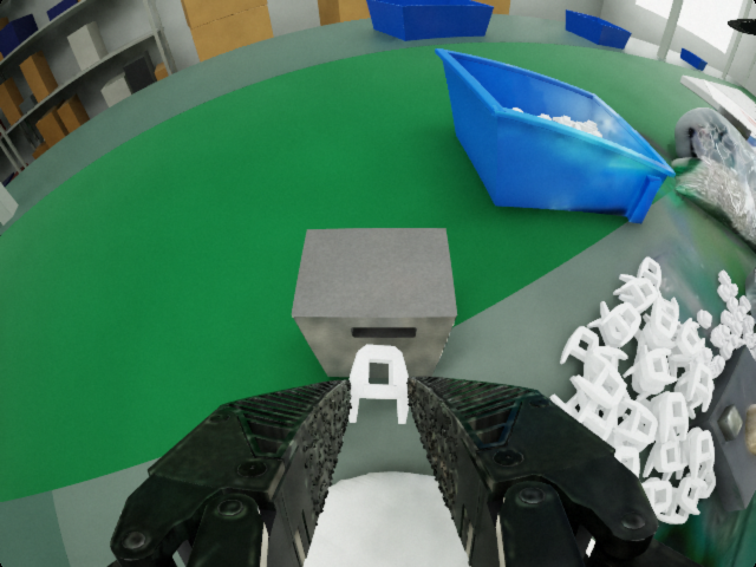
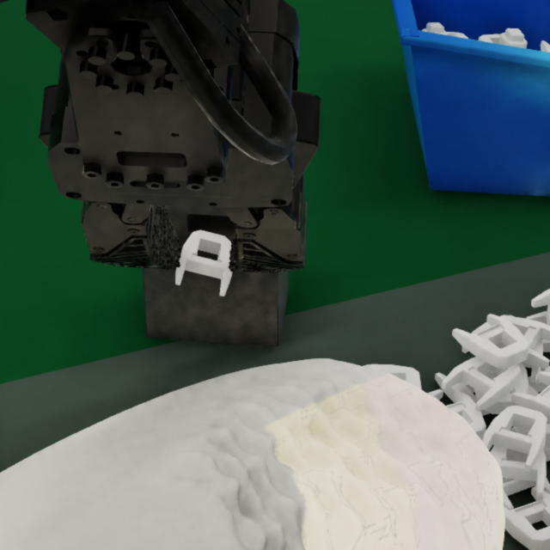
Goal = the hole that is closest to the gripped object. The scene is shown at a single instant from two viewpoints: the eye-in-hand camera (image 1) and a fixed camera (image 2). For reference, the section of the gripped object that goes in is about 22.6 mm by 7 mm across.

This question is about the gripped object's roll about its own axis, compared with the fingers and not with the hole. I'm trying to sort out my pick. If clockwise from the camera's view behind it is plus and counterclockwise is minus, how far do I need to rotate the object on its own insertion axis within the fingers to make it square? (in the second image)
-14°
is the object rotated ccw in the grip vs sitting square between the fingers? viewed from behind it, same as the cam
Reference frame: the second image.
no
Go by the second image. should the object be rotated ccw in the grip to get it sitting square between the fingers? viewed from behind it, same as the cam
yes
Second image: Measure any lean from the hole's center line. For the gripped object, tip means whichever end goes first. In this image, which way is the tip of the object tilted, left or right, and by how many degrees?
Left, 2 degrees
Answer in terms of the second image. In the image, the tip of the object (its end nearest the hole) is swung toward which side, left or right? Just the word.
left
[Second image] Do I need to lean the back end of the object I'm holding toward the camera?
Yes.
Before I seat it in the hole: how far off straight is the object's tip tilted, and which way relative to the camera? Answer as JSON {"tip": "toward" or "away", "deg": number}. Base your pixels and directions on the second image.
{"tip": "toward", "deg": 7}
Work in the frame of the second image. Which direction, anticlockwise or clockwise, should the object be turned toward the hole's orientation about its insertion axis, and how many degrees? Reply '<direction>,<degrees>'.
anticlockwise,15
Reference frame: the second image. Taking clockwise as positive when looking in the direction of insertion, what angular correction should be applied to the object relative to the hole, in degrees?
-15°
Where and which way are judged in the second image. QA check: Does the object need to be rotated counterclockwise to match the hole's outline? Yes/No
Yes
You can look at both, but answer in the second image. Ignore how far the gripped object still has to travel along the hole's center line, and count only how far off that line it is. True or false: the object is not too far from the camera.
False
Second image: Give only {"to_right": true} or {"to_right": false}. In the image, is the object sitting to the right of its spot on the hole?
{"to_right": false}
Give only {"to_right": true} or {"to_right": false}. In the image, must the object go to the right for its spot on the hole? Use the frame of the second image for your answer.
{"to_right": true}
